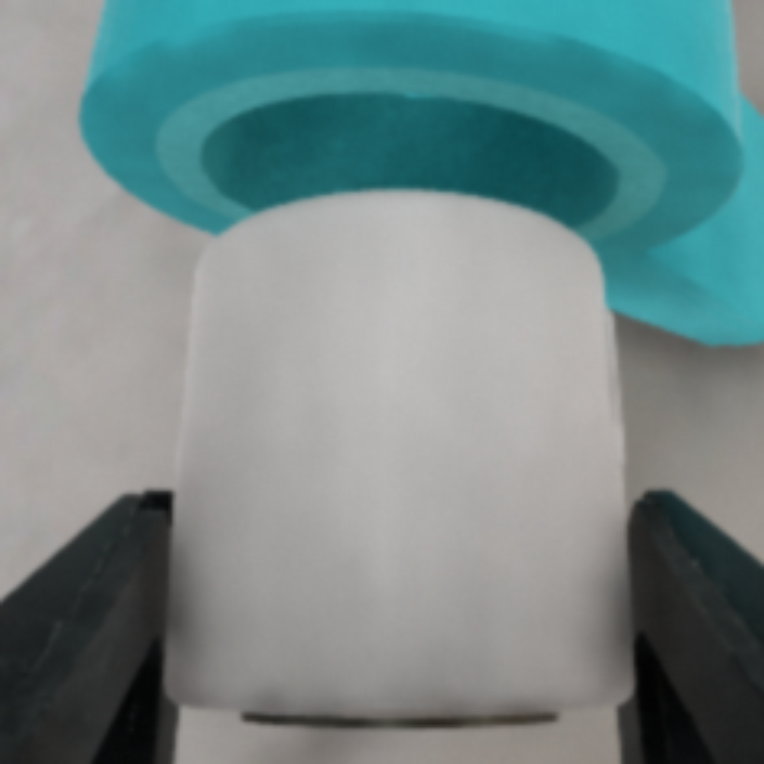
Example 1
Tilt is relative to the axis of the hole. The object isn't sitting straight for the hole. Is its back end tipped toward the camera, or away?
Toward
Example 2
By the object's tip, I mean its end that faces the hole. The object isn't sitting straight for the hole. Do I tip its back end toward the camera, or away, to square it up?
Away
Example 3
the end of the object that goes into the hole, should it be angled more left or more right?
right
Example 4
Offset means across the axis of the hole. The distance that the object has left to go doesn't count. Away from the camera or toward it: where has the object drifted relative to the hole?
Toward it
